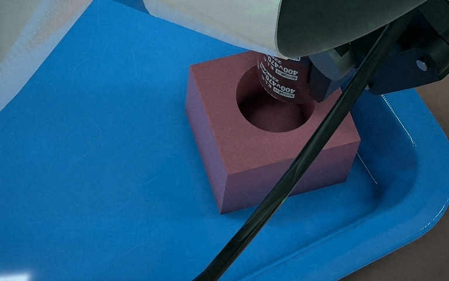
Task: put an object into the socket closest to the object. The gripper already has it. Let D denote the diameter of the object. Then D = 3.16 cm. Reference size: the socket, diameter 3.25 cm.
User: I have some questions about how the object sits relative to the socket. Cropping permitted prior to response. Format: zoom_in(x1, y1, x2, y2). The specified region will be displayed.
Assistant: zoom_in(210, 0, 440, 230)
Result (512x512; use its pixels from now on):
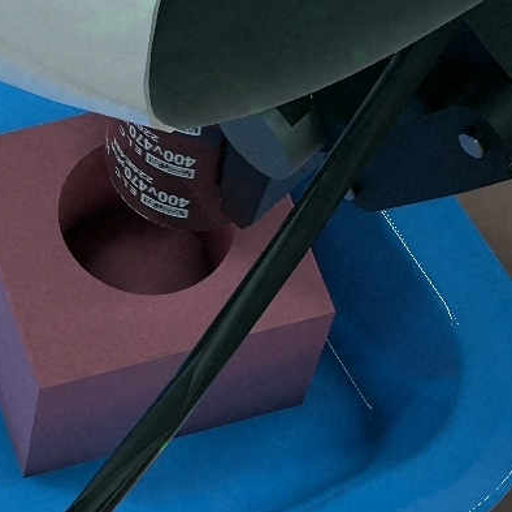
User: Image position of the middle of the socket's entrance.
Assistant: (147, 214)
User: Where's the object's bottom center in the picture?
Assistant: (191, 155)
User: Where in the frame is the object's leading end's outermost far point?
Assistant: (208, 80)
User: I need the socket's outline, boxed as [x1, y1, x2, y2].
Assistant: [58, 136, 235, 295]
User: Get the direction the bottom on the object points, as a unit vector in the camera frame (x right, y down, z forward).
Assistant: [-0.02, 0.40, 0.92]
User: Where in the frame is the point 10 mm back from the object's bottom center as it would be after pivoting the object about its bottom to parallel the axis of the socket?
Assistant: (197, 127)
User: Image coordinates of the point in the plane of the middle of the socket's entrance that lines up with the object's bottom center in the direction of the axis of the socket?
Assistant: (188, 164)
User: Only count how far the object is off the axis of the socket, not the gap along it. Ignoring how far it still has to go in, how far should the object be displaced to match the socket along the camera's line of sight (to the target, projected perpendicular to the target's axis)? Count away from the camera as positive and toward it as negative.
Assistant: -12.2 mm
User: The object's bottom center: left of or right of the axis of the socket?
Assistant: right
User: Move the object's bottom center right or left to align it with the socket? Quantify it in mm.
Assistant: left, 5.3 mm
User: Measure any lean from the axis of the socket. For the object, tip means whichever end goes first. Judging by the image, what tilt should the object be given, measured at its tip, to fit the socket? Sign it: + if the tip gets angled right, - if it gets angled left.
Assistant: -2°
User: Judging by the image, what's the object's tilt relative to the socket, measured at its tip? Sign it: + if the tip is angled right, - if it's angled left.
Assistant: 2°
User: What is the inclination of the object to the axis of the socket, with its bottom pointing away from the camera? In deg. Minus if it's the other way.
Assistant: 3
